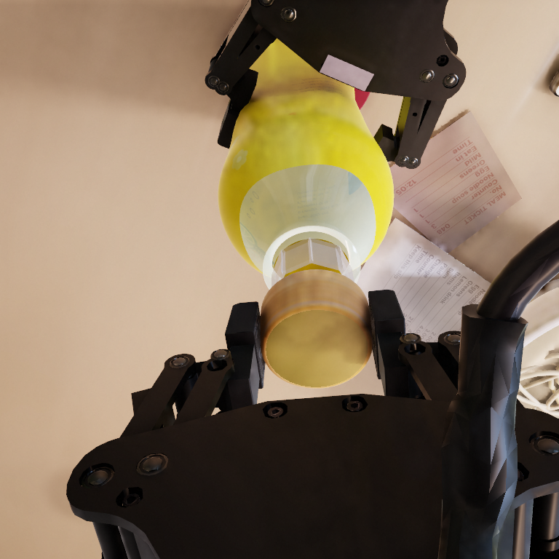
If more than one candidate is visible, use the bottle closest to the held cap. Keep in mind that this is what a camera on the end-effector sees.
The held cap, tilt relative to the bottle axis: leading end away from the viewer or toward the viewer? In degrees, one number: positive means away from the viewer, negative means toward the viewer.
0

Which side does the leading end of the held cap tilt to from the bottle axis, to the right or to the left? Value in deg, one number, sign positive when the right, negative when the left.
1

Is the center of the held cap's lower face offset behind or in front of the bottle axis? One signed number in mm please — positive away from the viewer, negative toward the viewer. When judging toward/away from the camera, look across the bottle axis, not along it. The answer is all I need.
-1.9

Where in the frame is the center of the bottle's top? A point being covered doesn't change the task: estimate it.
(313, 294)

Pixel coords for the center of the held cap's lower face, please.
(314, 313)

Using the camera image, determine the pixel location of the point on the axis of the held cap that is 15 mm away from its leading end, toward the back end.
(316, 347)

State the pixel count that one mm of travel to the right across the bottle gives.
3.2

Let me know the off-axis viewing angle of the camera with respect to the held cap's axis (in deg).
38 degrees

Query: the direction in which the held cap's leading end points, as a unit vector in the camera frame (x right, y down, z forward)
[0.01, -0.57, 0.82]

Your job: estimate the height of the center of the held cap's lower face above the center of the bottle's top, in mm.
11.7 mm

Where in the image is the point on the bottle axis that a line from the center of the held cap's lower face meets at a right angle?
(315, 318)

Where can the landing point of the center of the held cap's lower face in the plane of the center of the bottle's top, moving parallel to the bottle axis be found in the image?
(312, 289)
